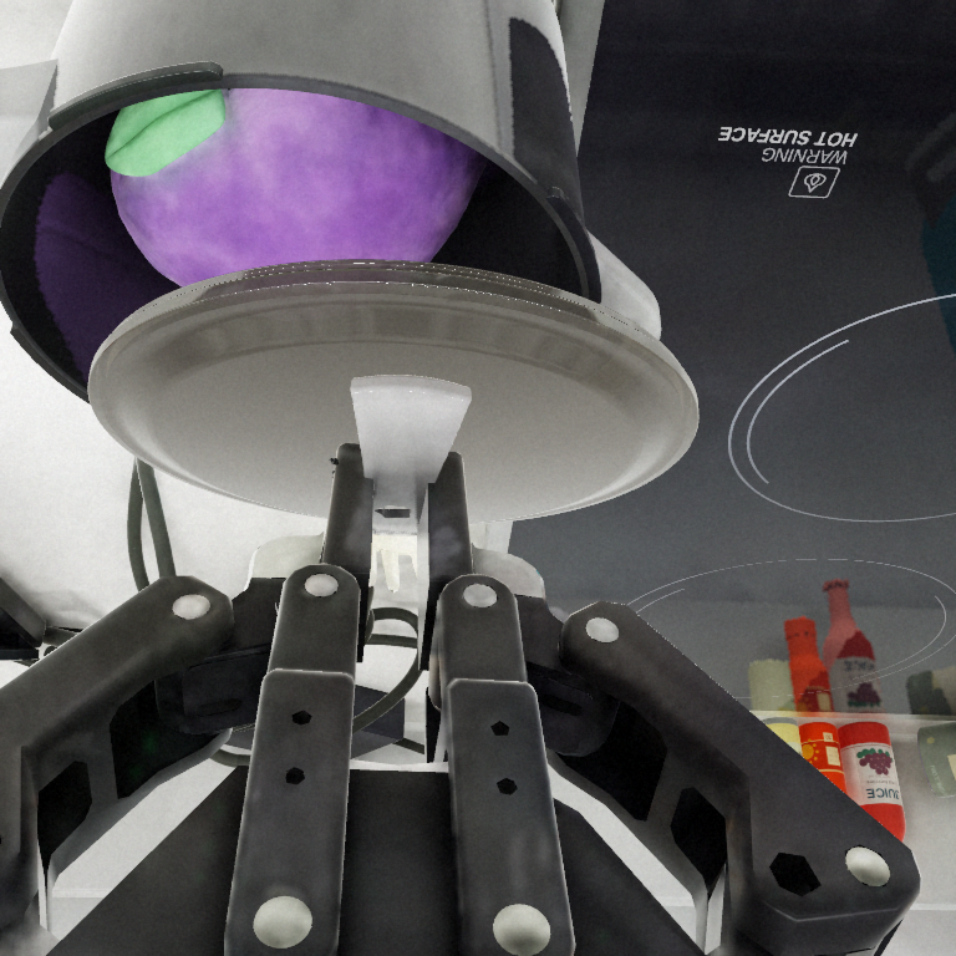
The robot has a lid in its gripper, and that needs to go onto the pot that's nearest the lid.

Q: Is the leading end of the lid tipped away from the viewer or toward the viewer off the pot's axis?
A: toward

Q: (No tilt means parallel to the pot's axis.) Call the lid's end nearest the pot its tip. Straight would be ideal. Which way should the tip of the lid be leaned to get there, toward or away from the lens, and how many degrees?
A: Away from the lens, 10°

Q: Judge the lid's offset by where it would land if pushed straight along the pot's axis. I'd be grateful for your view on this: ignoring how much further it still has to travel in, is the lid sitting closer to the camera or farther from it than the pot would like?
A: farther

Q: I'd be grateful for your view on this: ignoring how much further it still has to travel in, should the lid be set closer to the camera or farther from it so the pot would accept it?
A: closer

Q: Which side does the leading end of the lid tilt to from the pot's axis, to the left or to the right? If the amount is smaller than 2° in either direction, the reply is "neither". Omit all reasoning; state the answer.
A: neither

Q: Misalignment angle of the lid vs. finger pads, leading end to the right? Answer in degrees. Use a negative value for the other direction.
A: 0
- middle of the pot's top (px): [299, 318]
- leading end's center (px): [399, 411]
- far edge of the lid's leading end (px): [380, 503]
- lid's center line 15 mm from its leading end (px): [395, 484]
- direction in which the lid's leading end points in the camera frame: [0.02, -0.94, 0.35]
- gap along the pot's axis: 16.6 mm
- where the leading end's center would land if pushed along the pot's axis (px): [402, 342]
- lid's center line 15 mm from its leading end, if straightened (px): [395, 478]
